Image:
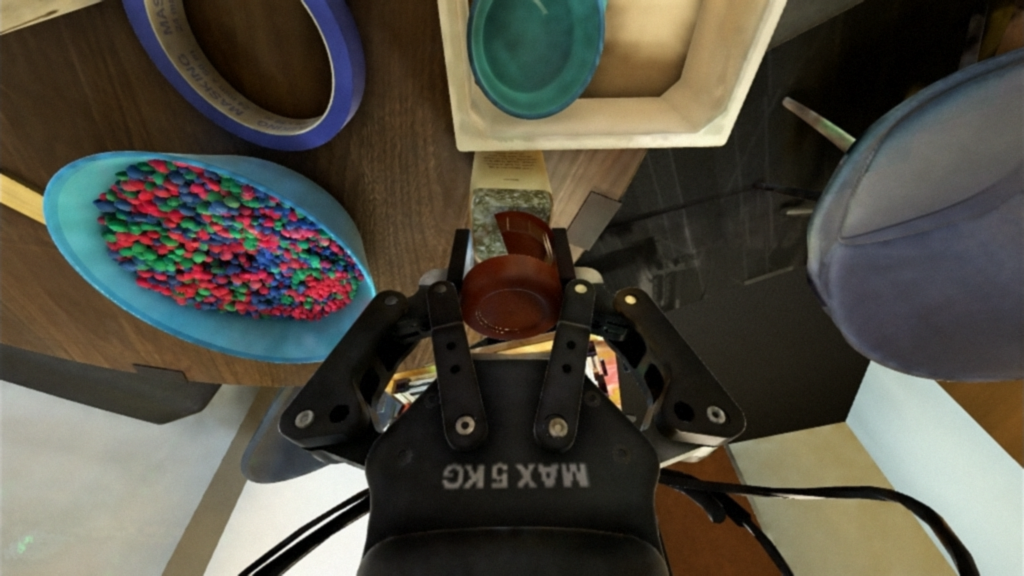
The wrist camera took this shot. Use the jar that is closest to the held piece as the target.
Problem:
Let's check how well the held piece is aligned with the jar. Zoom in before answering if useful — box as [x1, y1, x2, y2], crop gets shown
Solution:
[460, 190, 610, 340]
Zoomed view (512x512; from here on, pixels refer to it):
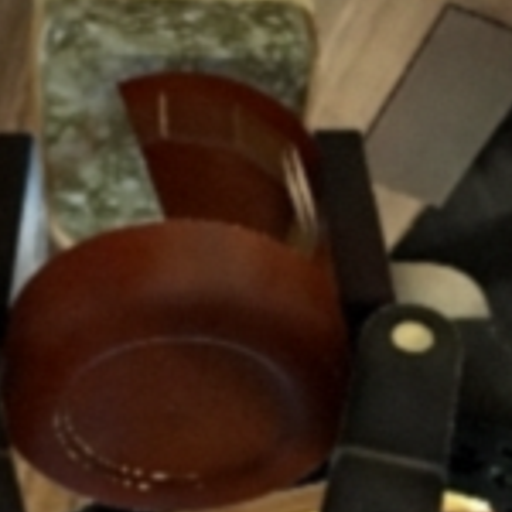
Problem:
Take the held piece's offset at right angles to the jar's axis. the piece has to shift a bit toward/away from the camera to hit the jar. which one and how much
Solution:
toward, 4.4 mm
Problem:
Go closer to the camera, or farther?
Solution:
Closer.
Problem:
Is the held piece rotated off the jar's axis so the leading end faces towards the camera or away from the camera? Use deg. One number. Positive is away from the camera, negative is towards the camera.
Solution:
-3
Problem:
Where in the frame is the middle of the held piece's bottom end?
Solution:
(176, 344)
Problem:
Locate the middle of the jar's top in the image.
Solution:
(175, 249)
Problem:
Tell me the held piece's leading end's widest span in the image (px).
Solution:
342
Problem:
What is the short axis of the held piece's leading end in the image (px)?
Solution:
227
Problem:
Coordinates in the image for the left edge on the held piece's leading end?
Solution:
(5, 348)
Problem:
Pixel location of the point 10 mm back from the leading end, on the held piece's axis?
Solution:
(176, 404)
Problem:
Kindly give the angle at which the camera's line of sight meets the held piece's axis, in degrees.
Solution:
48
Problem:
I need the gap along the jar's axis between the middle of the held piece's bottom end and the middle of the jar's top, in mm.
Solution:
14.0
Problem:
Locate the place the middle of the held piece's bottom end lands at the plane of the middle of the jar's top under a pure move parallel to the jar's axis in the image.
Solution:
(174, 273)
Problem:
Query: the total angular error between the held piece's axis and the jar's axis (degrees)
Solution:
3
